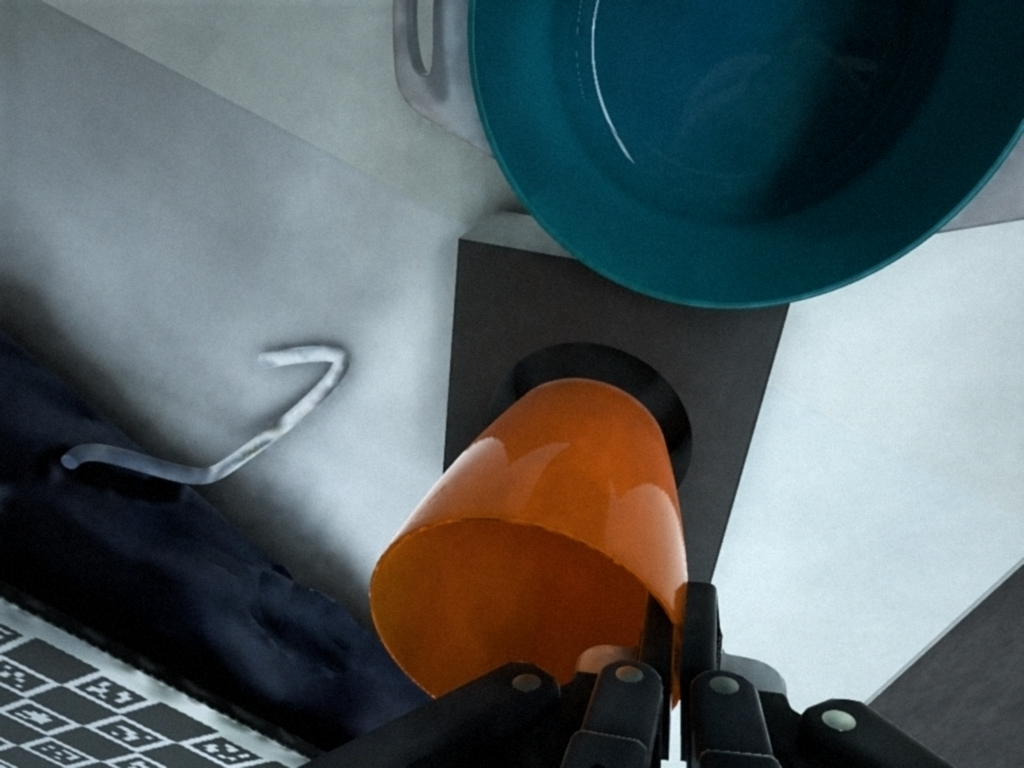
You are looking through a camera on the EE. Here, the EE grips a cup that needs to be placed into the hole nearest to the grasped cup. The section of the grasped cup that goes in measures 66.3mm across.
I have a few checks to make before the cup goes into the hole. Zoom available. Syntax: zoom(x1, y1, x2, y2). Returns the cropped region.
zoom(320, 218, 870, 768)
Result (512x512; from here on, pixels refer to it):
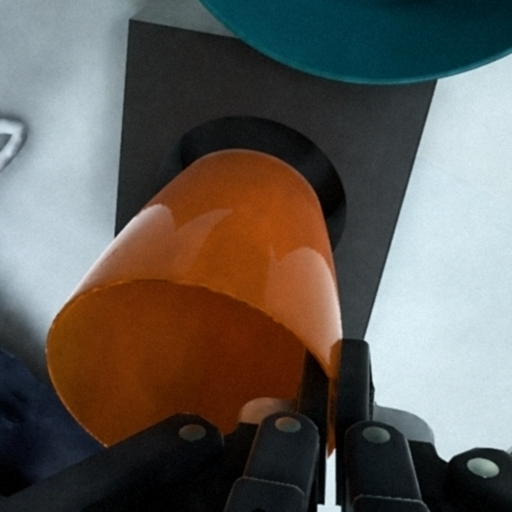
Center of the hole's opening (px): (247, 205)
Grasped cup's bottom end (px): (246, 211)
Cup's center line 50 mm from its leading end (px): (212, 314)
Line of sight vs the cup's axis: 38.2°
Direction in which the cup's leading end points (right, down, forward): [0.27, -0.52, 0.81]
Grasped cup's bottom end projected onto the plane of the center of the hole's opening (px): (248, 205)
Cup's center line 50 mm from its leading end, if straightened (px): (214, 298)

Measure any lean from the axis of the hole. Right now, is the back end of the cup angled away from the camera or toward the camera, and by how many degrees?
Away from the camera, 6.9 degrees

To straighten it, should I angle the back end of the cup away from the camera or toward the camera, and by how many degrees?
Toward the camera, 6.9 degrees

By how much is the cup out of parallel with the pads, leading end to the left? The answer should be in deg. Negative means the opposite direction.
-3.1
